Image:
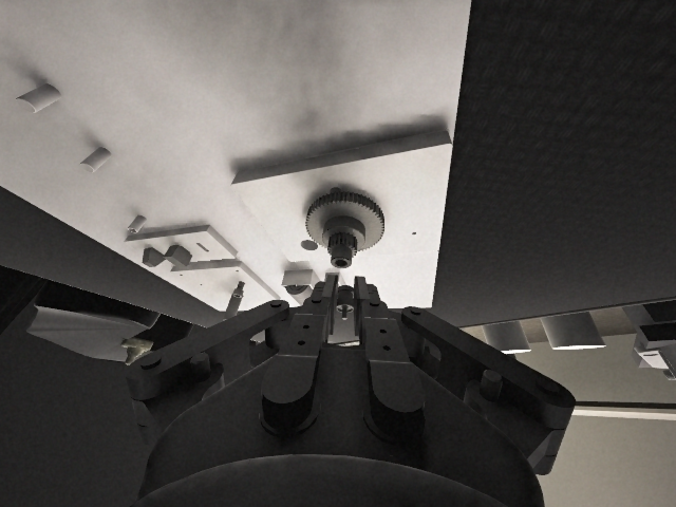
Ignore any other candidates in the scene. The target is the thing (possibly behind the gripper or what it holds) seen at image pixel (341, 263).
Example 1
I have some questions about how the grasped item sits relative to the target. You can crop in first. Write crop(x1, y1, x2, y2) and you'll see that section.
crop(280, 220, 390, 330)
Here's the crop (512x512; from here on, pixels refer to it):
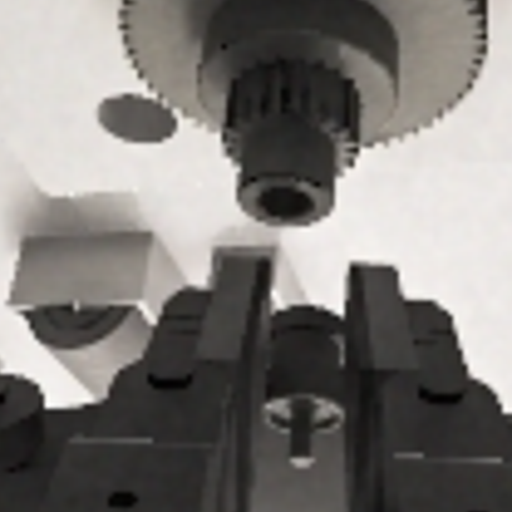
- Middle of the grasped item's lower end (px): (307, 327)
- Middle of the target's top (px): (284, 203)
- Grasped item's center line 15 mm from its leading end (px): (302, 418)
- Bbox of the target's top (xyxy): [235, 175, 334, 229]
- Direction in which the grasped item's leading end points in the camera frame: [0.07, -0.77, 0.63]
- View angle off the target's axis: 58 degrees
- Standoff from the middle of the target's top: 16.1 mm
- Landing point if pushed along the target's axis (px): (314, 237)
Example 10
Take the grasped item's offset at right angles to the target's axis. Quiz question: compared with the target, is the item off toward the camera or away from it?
Away from it
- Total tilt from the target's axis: 5 degrees
